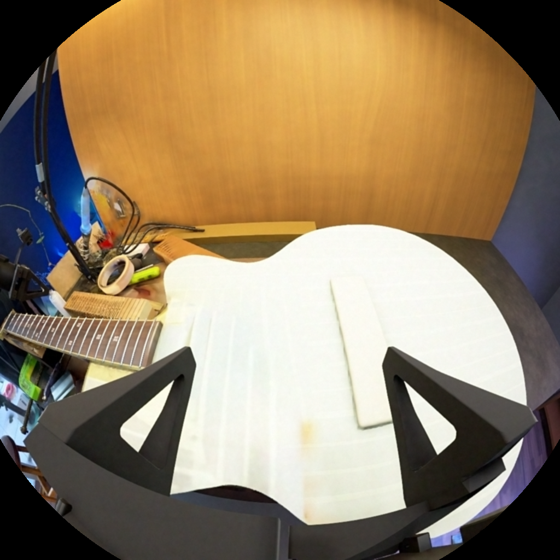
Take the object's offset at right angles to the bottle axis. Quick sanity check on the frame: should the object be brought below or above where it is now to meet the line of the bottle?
Above
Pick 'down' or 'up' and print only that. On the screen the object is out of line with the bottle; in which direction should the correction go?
up
